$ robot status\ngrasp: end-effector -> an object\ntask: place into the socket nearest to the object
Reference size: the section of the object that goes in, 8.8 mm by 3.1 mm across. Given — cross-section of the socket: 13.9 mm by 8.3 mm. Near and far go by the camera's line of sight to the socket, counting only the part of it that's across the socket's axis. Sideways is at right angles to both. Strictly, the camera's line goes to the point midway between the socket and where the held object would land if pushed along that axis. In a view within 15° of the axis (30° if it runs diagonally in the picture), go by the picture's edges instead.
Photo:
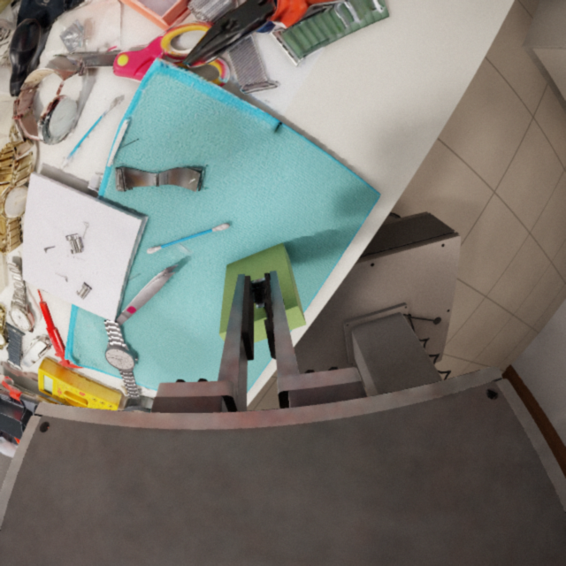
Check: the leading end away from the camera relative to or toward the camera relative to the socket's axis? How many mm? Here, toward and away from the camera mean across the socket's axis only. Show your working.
Leading end at (262, 306), socket at (273, 306)
Gap along the axis ≈ 5.4 mm
Pushed straight in, it lands at (266, 312)
Its miss has a component of 2.0 px toward the camera
Scale that way ≈ 0.98 px/mm
Offset = 2.0 / 0.98 = 2.0 mm
Answer: toward, 2.0 mm
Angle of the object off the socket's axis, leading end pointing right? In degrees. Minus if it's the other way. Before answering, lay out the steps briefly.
Leading end at (262, 306)
10 mm back along its center line: (258, 292)
If it were straight, that would be at (255, 293)
The difference has a component of 2.9 px right
At about 1.74 px/mm, that's 2.9 / 1.74 = 1.7 mm
Its tail end leans asin(1.7 / 10) = 10° that way, so its leading end points left
Answer: -10
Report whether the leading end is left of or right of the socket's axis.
left
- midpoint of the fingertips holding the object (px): (259, 288)
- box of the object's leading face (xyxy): [255, 302, 269, 308]
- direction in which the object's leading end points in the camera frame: [0.19, 0.81, 0.56]
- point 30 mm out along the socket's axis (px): (253, 267)
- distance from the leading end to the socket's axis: 6.0 mm
